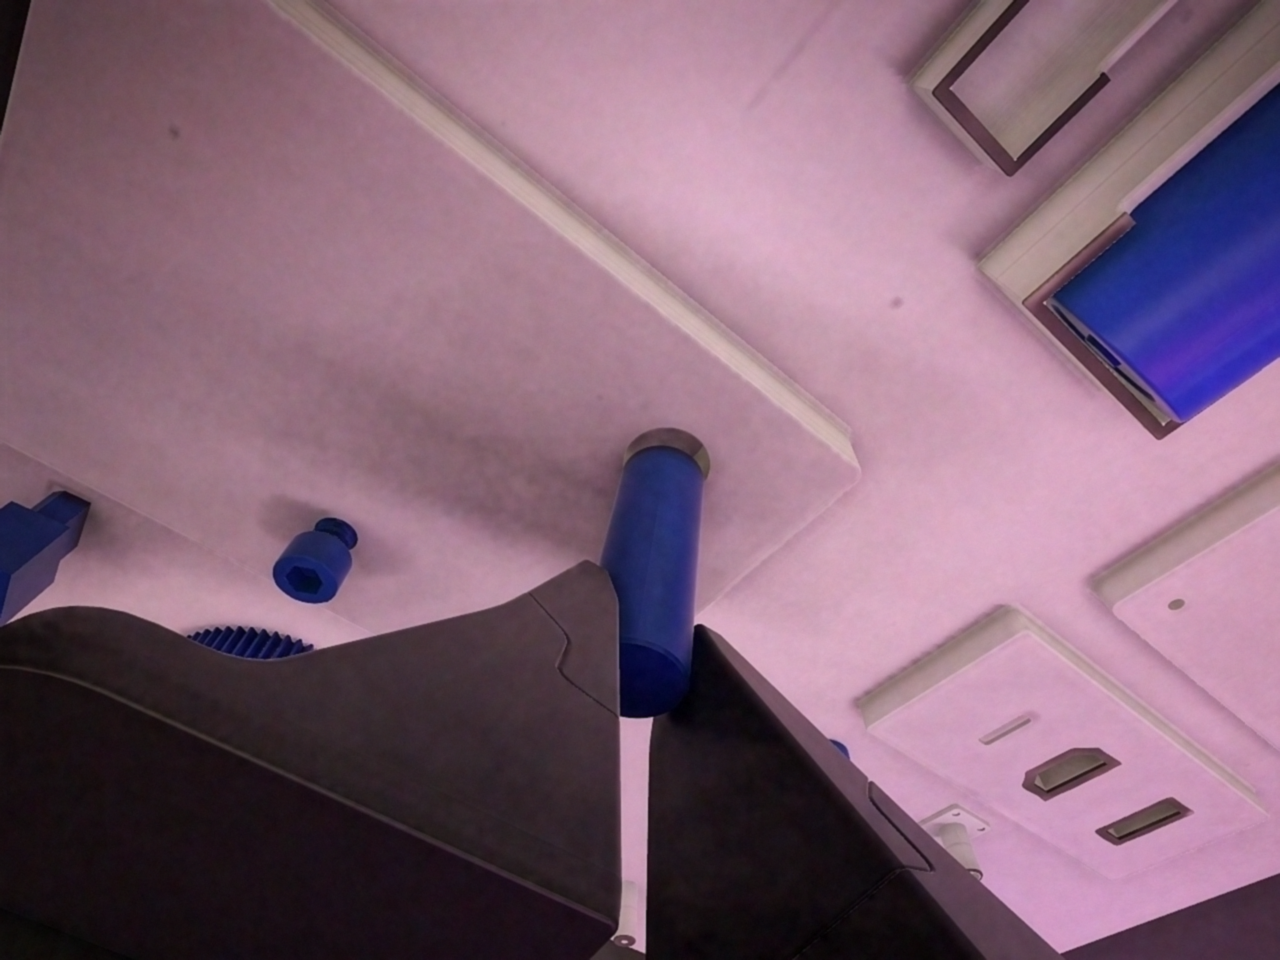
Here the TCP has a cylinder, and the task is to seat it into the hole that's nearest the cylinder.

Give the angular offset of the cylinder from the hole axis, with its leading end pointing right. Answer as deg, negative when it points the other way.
4.1

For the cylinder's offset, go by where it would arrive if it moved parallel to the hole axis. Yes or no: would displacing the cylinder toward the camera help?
Yes

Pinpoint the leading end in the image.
[662, 479]

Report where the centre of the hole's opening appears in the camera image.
[666, 465]

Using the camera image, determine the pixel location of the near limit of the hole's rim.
[667, 428]

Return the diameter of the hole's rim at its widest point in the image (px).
86 px

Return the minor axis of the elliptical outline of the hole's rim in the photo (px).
72 px

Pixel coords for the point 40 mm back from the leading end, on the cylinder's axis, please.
[639, 630]

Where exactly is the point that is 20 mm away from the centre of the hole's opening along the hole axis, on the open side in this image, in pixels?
[665, 528]

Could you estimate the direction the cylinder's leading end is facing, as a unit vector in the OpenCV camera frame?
[0.12, -0.55, 0.82]

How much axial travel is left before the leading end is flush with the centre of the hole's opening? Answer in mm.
2.3 mm

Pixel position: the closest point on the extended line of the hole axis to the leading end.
[666, 472]

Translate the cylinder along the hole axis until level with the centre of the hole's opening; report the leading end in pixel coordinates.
[663, 473]

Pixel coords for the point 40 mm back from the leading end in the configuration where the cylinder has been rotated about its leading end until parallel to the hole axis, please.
[658, 630]
